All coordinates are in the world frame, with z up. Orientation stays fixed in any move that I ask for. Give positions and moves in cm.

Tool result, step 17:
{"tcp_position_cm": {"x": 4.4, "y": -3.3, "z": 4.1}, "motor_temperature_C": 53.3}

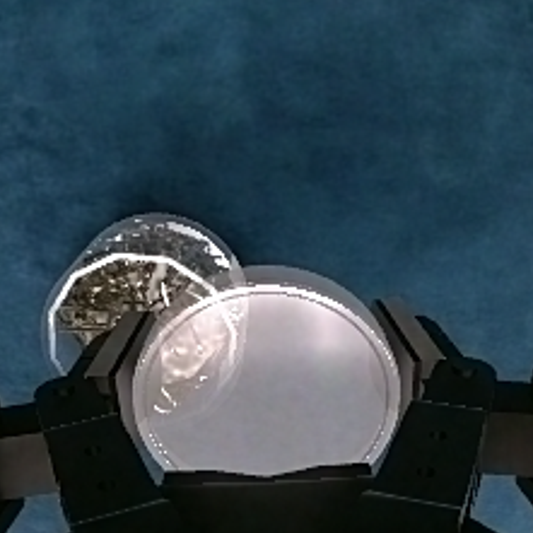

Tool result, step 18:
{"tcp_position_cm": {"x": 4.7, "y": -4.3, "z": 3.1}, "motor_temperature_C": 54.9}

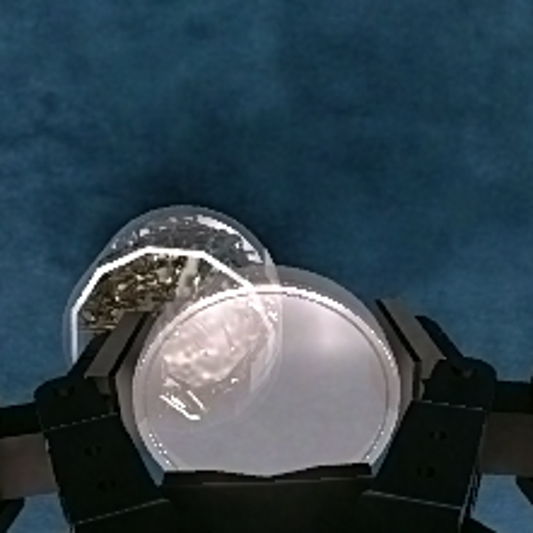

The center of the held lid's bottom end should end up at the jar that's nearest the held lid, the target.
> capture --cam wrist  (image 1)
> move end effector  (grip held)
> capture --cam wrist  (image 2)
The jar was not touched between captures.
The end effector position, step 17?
{"x": 4.4, "y": -3.3, "z": 4.1}
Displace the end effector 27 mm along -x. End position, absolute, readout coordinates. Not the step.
{"x": 2.0, "y": -4.3, "z": 3.1}
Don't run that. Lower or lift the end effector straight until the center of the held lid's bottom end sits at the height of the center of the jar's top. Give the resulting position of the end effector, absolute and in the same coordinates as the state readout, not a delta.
{"x": 4.7, "y": -4.3, "z": 1.8}
